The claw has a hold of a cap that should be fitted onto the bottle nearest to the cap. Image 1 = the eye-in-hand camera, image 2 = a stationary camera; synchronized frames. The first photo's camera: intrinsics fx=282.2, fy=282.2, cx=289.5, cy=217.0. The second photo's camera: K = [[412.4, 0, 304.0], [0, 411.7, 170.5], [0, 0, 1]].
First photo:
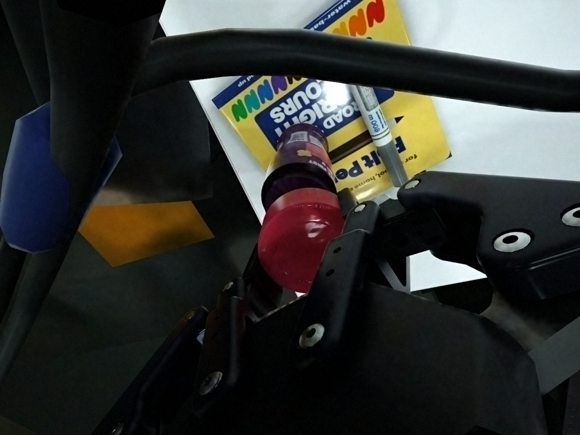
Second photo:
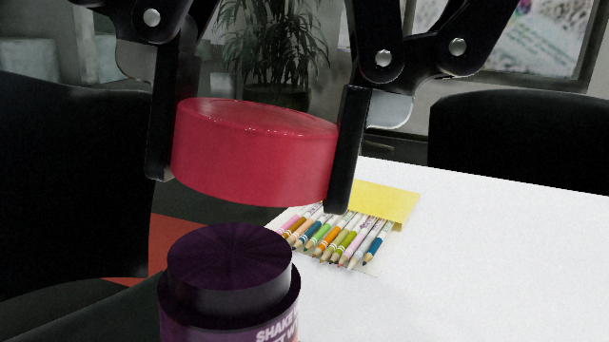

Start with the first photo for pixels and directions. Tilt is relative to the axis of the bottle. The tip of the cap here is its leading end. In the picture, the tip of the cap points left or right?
left
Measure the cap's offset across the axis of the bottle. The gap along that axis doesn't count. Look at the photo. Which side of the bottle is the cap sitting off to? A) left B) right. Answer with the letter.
B
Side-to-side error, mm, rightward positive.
6.8 mm
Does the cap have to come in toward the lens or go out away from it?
out
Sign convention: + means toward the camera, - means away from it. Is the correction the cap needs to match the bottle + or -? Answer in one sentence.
The correction is -.
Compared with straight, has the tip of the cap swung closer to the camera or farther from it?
farther
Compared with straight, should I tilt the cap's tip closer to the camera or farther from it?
Closer to the camera.
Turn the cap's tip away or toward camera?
toward
